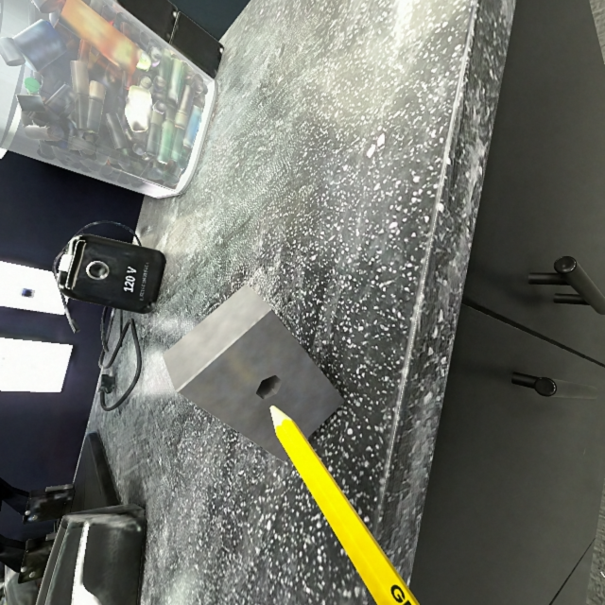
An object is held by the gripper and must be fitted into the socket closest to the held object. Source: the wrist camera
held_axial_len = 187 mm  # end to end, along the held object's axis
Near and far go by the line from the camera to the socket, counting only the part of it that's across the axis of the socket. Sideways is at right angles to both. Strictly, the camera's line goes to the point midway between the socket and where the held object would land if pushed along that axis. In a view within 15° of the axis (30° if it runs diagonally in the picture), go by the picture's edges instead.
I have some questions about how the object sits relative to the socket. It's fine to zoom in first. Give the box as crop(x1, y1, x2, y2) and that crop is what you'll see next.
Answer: crop(210, 350, 360, 500)
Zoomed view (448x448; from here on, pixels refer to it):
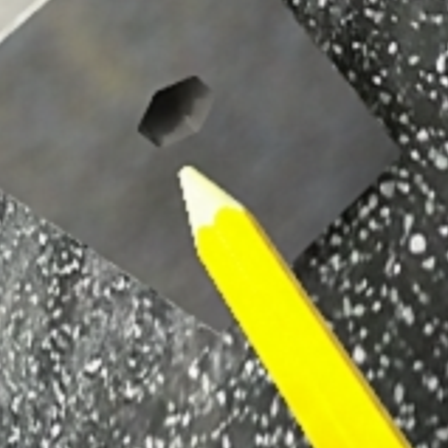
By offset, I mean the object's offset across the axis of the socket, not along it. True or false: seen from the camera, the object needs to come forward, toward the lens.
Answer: True
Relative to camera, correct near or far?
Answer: Near
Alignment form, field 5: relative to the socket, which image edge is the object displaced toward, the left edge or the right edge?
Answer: Left edge
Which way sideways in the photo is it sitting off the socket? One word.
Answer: left
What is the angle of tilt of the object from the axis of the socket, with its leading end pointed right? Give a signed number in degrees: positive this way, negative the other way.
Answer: 1
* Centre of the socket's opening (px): [177, 112]
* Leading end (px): [185, 170]
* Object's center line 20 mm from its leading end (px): [265, 295]
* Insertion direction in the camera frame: [-0.52, -0.41, 0.75]
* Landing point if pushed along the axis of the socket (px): [163, 139]
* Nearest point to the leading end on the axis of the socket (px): [199, 142]
